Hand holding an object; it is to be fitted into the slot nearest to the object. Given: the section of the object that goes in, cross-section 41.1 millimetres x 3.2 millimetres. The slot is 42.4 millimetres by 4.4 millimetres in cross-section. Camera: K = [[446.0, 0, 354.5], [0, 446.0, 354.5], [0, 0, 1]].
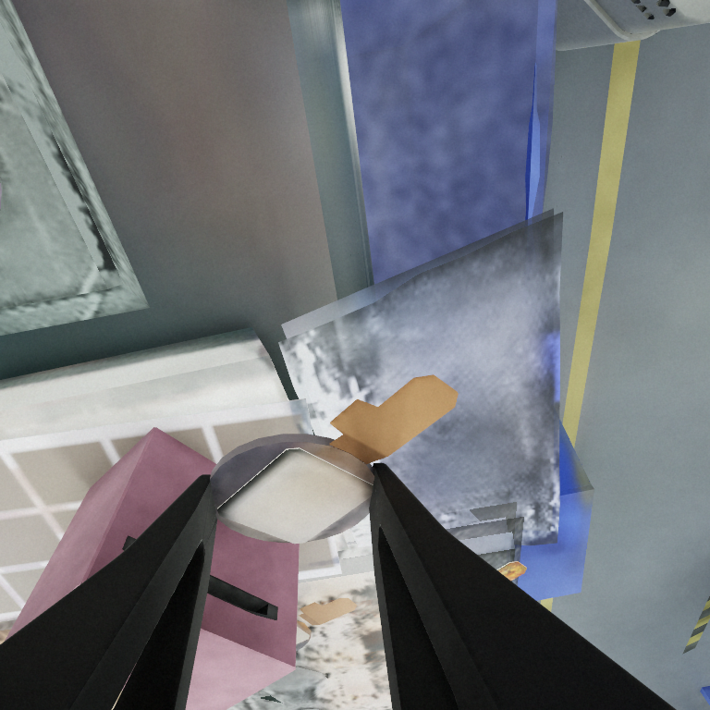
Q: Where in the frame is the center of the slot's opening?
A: (207, 583)
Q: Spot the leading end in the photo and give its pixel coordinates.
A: (248, 532)
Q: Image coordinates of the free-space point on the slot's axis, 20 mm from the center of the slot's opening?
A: (256, 547)
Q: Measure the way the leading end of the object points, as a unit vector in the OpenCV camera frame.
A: [-0.65, 0.61, 0.45]
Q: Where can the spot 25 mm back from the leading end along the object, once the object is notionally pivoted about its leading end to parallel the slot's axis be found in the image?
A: (314, 483)
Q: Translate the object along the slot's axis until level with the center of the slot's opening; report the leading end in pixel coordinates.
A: (208, 562)
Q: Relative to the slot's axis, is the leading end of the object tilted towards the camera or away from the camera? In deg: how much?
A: 10 degrees away
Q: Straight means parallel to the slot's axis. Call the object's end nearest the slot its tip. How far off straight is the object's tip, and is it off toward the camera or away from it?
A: 10°, away from the camera
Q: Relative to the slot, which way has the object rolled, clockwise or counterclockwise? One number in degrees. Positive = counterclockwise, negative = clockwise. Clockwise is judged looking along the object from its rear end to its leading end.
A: 5
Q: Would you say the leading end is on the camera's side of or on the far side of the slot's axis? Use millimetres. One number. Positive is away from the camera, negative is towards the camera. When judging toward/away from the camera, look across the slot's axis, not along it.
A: 4
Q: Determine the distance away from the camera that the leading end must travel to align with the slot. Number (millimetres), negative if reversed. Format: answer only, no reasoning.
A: -4
